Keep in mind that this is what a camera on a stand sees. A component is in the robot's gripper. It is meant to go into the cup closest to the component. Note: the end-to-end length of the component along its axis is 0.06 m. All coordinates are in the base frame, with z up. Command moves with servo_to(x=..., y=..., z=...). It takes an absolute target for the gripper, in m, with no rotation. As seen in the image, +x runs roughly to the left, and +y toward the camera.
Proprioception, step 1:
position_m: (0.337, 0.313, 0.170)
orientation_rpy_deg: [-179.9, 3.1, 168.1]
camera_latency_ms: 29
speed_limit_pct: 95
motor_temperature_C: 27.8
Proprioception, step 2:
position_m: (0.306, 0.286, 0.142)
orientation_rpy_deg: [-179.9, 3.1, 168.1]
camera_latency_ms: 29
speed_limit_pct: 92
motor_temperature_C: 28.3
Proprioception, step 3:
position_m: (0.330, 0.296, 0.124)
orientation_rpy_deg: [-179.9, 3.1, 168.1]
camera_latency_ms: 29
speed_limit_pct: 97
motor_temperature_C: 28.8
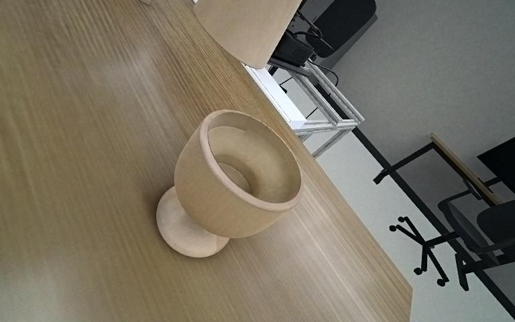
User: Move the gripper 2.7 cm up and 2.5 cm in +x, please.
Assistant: servo_to(x=0.355, y=0.296, z=0.151)
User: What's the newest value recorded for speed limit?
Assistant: 97%
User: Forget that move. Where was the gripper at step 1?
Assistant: (0.337, 0.313, 0.170)
